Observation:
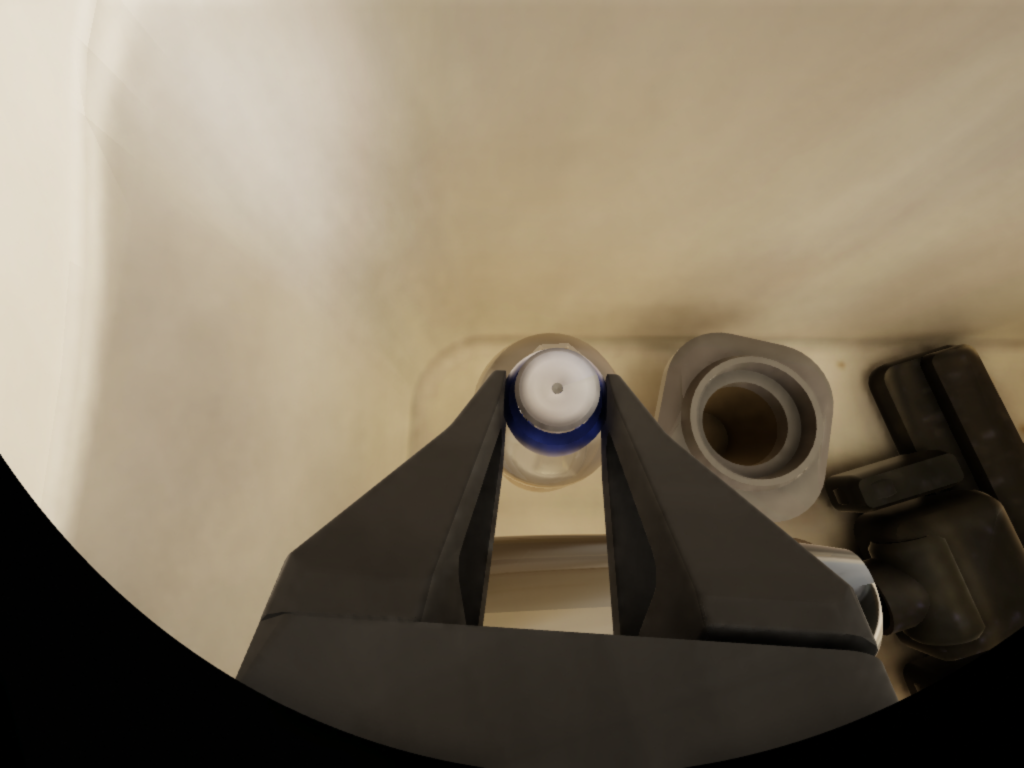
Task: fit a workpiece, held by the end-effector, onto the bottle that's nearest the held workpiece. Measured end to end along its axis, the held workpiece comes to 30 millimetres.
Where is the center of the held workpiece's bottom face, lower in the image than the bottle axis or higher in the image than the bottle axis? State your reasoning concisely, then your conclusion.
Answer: Bottom at [553, 407], bottle at [556, 377]
Gap along the axis ≈ 4.2 mm
Pushed straight on, it lands at [552, 410]
Its miss has a component of 32.9 px toward the bottom of the picture
Scale that way ≈ 3.51 px/mm
Offset = 32.9 / 3.51 = 9.4 mm
Answer: lower
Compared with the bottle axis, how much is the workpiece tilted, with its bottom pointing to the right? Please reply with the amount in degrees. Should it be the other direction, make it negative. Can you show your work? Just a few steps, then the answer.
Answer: Bottom at [553, 407]
30 mm back along its center line: [557, 388]
If it were straight, that would be at [561, 384]
The difference has a component of 3.8 px to the left
At about 4.69 px/mm, that's 3.8 / 4.69 = 0.8 mm
Its back end leans asin(0.8 / 30) = 2° that way, so its bottom points to the right
Answer: 2
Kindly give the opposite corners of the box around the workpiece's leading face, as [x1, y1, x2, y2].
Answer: [505, 360, 602, 456]
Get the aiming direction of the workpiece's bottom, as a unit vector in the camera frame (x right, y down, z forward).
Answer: [0.05, 0.18, 0.98]
